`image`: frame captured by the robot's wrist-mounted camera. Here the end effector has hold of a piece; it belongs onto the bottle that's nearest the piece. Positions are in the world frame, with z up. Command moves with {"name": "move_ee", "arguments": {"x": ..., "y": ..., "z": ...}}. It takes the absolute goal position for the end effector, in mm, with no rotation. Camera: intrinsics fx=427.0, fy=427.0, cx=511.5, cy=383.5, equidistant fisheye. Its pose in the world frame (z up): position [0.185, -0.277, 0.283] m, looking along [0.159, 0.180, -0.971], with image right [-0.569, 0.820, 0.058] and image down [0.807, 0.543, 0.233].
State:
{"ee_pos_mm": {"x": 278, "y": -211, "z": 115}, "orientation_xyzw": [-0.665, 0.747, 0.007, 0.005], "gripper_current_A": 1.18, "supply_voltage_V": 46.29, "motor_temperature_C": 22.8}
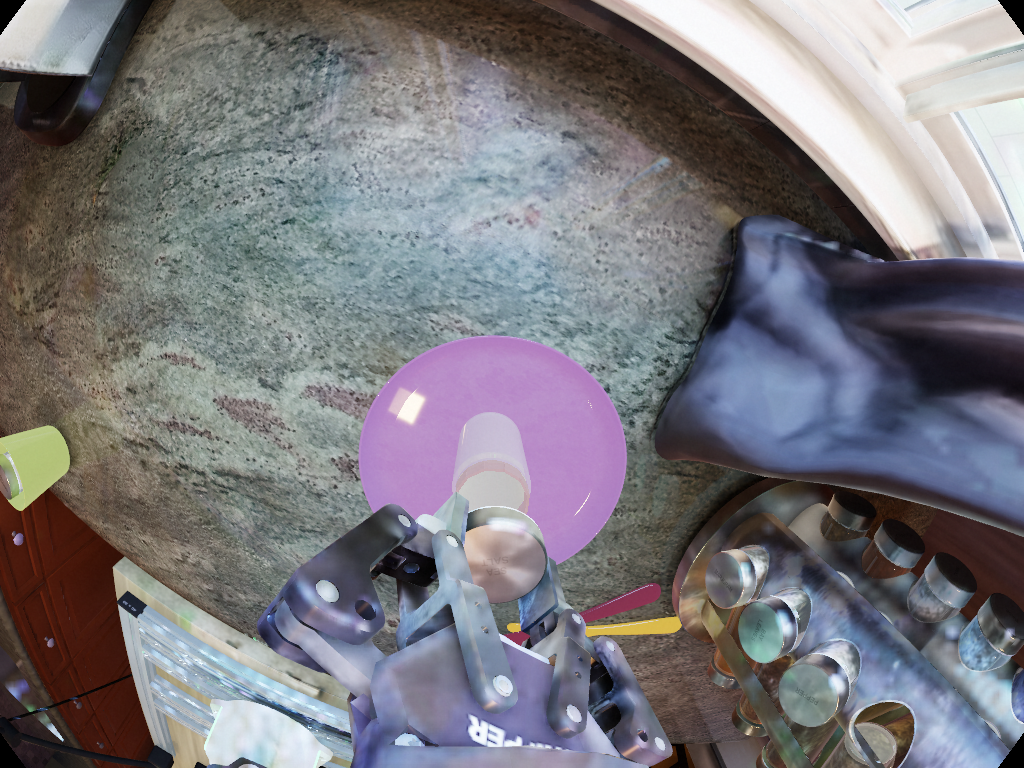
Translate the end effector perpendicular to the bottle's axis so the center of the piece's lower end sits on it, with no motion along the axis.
{"name": "move_ee", "arguments": {"x": 273, "y": -215, "z": 115}}
